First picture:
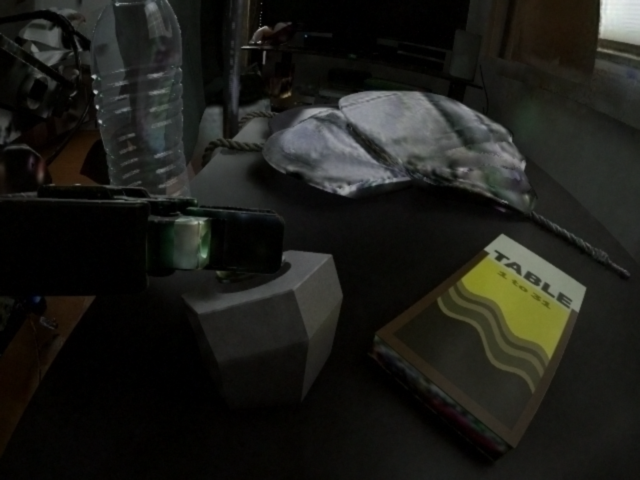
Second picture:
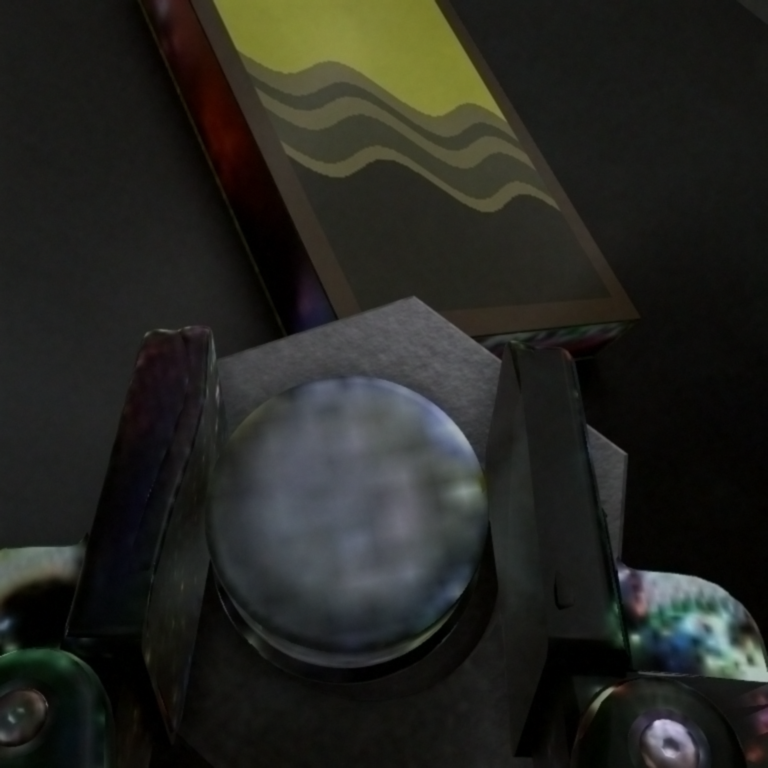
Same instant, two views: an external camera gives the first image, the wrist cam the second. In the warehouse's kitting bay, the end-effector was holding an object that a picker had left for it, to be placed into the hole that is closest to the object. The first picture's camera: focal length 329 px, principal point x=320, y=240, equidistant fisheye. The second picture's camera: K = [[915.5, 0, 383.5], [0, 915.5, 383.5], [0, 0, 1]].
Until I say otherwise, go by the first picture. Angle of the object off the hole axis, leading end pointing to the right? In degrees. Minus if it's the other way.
-1.5
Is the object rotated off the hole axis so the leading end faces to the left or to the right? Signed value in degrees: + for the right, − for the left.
-1.5
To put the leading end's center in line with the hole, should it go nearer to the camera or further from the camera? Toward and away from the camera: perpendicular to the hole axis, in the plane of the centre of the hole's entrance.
Nearer
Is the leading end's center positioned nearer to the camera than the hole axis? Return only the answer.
No
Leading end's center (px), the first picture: x=250, y=270
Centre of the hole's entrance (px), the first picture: x=252, y=276
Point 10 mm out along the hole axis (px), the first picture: x=245, y=254
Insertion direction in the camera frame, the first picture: [0.26, 0.94, 0.21]
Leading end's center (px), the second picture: x=347, y=545
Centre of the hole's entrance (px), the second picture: x=370, y=548
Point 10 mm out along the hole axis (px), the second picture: x=372, y=530
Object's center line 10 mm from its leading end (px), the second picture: x=346, y=524
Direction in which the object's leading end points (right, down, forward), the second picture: [-0.03, 0.39, 0.92]
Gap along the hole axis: 0.0018 m
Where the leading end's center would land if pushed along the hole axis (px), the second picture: x=347, y=548
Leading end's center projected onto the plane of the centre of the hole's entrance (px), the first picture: x=252, y=274
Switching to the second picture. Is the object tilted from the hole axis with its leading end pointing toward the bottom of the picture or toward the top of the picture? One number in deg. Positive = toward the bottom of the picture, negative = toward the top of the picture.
1.5
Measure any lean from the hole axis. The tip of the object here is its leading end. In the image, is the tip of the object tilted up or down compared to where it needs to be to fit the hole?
down
